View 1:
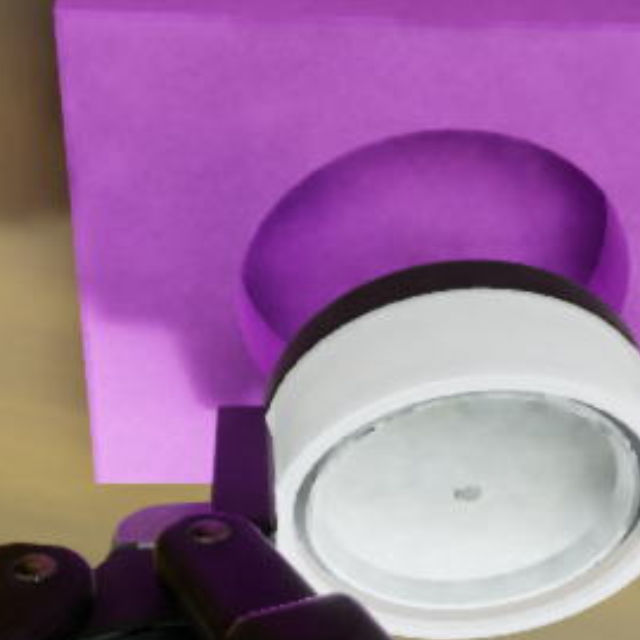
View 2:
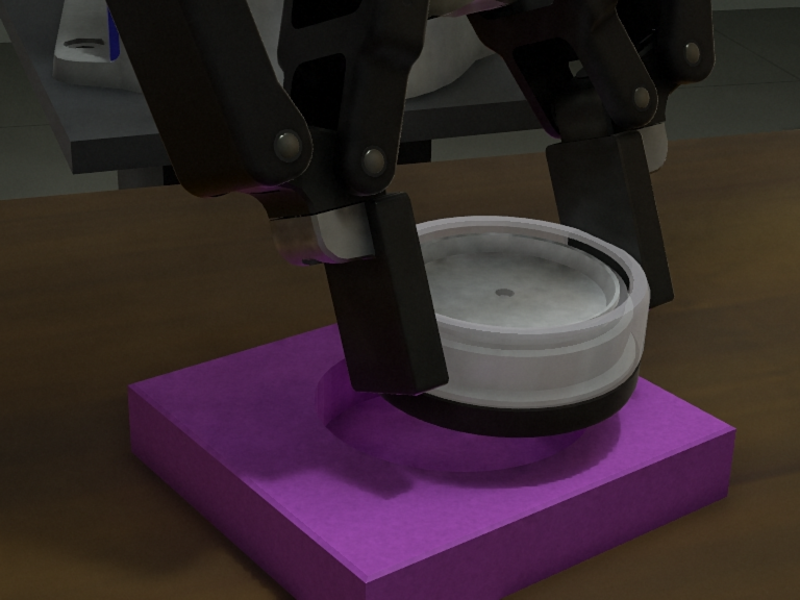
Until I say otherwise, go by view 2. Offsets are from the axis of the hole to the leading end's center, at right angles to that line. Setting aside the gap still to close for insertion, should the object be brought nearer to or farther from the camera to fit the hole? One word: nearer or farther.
farther

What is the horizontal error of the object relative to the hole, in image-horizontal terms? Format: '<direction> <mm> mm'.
right 9.5 mm

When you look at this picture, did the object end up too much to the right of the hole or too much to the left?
right
